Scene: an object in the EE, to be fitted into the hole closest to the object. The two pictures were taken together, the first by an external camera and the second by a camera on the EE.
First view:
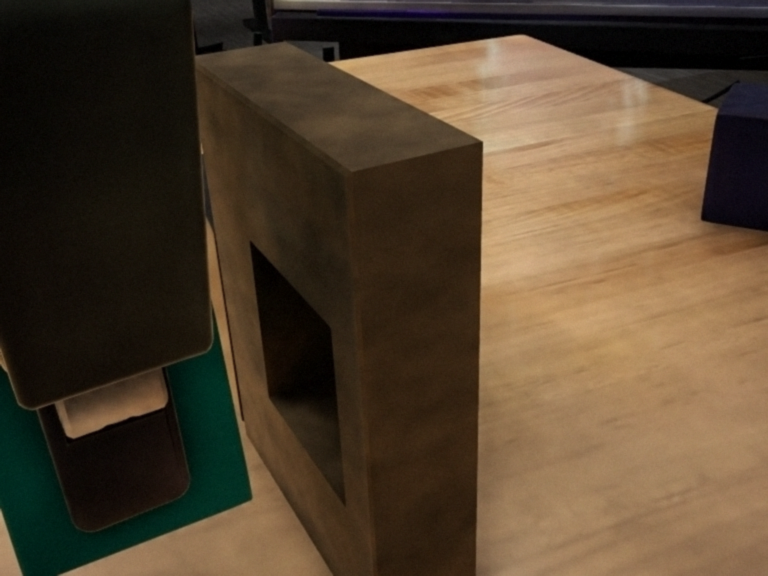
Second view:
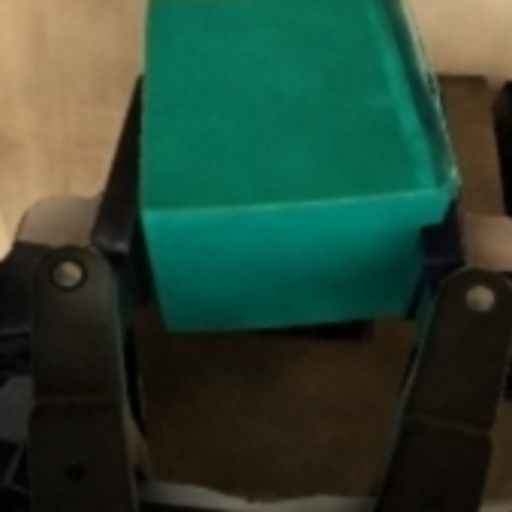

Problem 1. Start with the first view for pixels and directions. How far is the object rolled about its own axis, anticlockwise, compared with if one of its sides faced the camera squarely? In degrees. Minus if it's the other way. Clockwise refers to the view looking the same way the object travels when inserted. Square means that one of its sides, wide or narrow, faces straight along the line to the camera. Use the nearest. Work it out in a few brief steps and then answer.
Across its leading end, its midline runs from (180, 266) to (221, 455)
Square to the camera, that would run from (171, 265) to (232, 465)
So it's rolled about 23° clockwise
=> -23
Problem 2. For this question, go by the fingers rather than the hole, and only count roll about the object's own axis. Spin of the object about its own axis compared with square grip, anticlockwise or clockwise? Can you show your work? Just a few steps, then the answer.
Across its leading end, its midline runs from (180, 266) to (221, 455)
Square in the fingers, that would run from (185, 272) to (216, 448)
So it's rolled about 9° anticlockwise
=> Anticlockwise
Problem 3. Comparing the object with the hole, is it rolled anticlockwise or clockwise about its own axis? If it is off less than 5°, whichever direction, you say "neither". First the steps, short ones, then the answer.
Across its leading end, its midline runs from (180, 266) to (221, 455)
Matched to the hole, that would run from (186, 273) to (215, 446)
So it's rolled about 11° anticlockwise
=> Anticlockwise
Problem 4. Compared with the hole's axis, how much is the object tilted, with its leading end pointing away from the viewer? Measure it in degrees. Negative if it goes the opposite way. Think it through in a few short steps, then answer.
If it were straight, the object would be seen about 80° from end-on
It's seen about 79° from end-on
Its rear end leans 80 - 79 = 1° toward the viewer, so its leading end points away from the viewer
=> 1
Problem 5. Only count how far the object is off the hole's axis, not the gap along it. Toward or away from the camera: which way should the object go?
Away from the camera
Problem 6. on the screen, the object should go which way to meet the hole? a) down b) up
a
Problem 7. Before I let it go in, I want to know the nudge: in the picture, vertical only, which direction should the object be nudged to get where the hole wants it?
Down
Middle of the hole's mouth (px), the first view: (295, 368)
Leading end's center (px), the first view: (201, 365)
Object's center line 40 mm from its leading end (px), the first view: (6, 425)
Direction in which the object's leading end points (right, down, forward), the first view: [0.88, -0.26, 0.40]
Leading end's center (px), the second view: (278, 226)
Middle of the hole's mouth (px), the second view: (277, 241)
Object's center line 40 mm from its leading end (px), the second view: (287, 99)
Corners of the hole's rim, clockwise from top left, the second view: (191, 149), (381, 166), (378, 342), (153, 319)
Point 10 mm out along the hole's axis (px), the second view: (279, 219)
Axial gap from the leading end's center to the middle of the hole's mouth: 20.9 mm
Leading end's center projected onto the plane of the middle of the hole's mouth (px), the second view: (274, 272)
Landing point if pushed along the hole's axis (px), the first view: (291, 337)
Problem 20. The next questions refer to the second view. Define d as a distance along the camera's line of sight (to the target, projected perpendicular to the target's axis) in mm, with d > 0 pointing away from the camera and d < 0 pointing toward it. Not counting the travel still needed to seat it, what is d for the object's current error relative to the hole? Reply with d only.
-8.2
